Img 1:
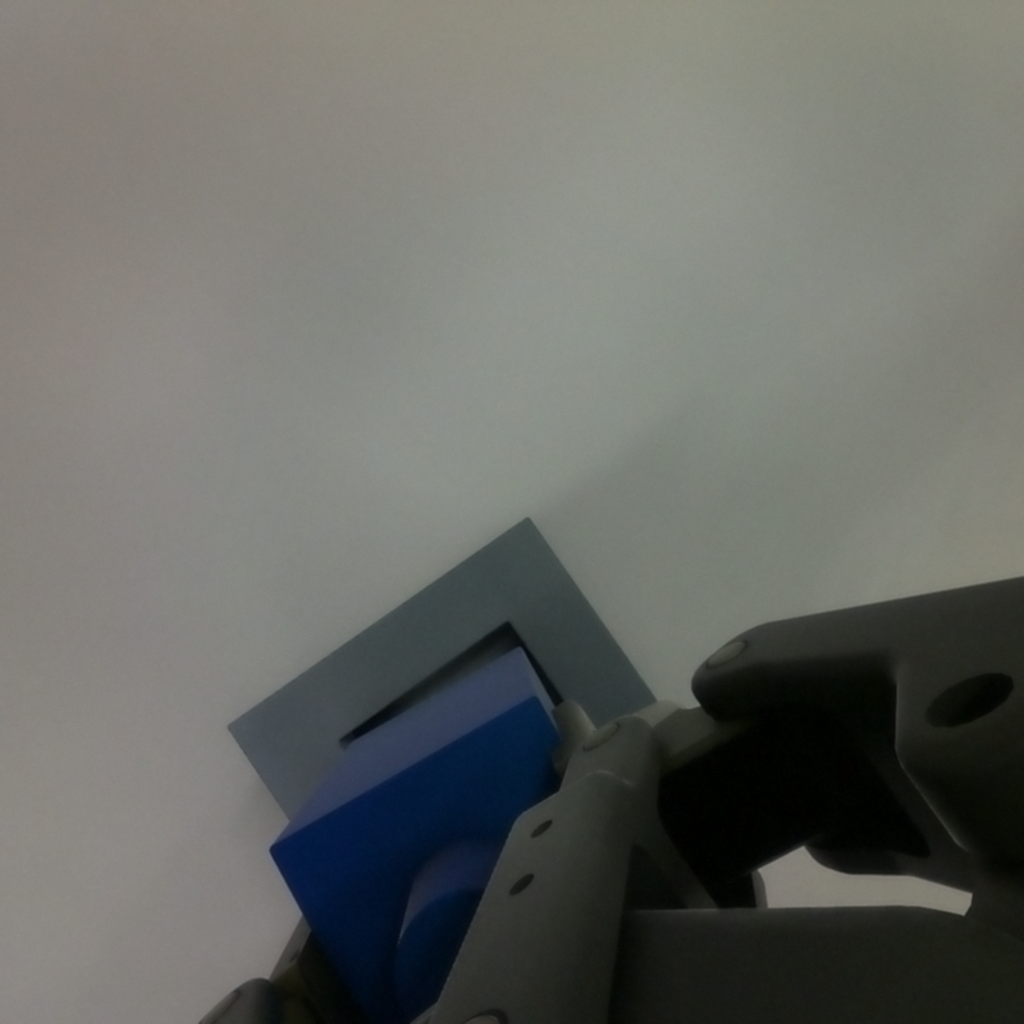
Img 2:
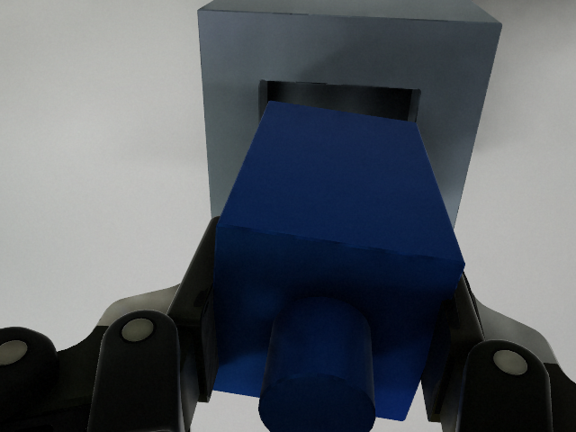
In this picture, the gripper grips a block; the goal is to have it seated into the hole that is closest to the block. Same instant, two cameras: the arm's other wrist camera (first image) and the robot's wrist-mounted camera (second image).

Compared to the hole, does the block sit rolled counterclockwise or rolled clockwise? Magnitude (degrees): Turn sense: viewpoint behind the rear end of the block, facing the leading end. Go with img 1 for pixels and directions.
6 degrees clockwise
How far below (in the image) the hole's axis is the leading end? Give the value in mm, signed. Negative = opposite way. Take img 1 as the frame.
-0.2
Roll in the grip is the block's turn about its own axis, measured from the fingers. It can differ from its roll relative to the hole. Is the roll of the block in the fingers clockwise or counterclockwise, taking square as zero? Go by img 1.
clockwise
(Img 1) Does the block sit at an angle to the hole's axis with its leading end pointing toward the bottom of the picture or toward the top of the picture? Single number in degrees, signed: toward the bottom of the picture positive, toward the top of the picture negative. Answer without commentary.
-1
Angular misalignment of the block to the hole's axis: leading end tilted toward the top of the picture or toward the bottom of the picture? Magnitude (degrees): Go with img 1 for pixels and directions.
1 degree up
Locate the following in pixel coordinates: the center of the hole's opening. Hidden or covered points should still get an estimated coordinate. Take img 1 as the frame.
(482, 766)
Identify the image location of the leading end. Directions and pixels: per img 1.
(483, 779)
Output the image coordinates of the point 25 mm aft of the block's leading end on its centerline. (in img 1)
(481, 813)
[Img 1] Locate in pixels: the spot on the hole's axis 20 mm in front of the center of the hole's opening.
(482, 787)
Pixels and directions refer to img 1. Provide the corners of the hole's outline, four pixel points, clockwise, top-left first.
(336, 740), (508, 619), (627, 791), (456, 917)
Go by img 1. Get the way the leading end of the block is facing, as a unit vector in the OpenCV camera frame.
[-0.02, 0.06, 1.00]
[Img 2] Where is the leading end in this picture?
(330, 177)
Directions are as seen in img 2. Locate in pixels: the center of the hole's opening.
(332, 158)
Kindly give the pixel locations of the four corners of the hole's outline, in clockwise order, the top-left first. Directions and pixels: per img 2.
(258, 79), (420, 89), (398, 227), (259, 215)
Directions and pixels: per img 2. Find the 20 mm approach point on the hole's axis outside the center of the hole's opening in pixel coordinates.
(330, 185)
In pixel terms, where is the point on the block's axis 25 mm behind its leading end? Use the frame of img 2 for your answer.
(327, 218)
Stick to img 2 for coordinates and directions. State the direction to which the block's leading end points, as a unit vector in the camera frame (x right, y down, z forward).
[0.10, -0.51, 0.85]
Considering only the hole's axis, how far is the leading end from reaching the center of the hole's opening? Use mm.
14.4 mm
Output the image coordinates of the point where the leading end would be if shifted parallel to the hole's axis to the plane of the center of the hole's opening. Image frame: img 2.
(332, 158)
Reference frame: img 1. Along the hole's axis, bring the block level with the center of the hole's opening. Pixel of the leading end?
(483, 765)
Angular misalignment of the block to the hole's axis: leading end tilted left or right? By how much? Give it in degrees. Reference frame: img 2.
1 degree left
